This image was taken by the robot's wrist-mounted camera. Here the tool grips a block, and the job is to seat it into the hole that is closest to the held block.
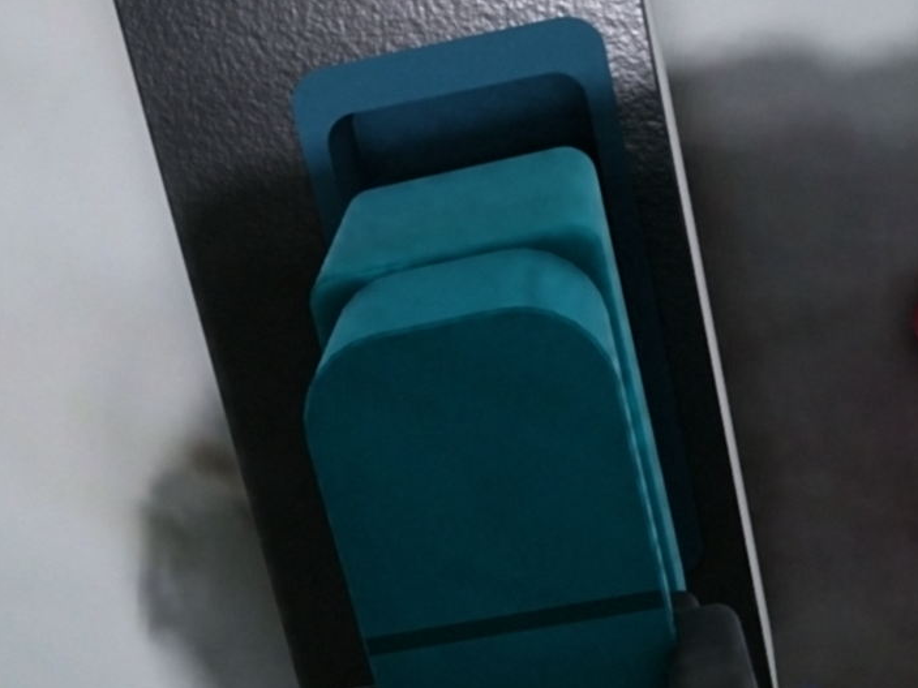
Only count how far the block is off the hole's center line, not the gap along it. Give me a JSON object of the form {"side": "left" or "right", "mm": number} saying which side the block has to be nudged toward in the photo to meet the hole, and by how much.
{"side": "left", "mm": 5}
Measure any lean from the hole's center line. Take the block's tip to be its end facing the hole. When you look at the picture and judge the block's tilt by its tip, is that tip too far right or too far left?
The tip is too far left.
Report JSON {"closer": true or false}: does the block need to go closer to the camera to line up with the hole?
{"closer": true}
